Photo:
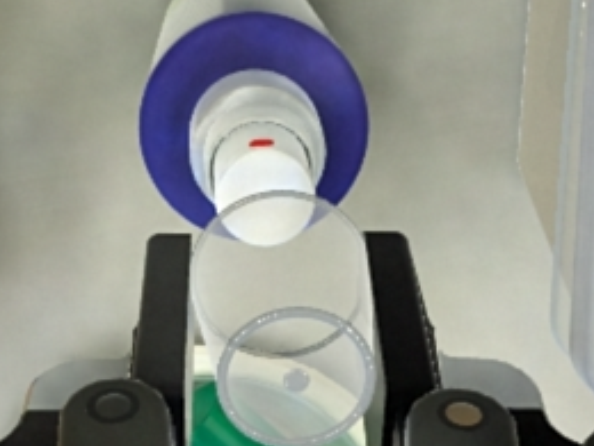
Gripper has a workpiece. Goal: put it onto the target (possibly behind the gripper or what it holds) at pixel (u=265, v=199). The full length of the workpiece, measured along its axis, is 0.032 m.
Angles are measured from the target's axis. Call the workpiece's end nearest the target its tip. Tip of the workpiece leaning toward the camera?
Yes
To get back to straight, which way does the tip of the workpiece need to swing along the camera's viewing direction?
Away from the camera
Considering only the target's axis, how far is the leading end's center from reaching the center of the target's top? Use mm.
38.6 mm
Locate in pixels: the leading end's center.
(280, 275)
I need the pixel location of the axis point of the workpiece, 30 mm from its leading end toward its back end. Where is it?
(295, 376)
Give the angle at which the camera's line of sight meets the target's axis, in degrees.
16°
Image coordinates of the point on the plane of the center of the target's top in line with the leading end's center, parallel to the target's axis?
(267, 200)
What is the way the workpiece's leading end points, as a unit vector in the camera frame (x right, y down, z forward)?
[-0.06, -0.44, 0.89]
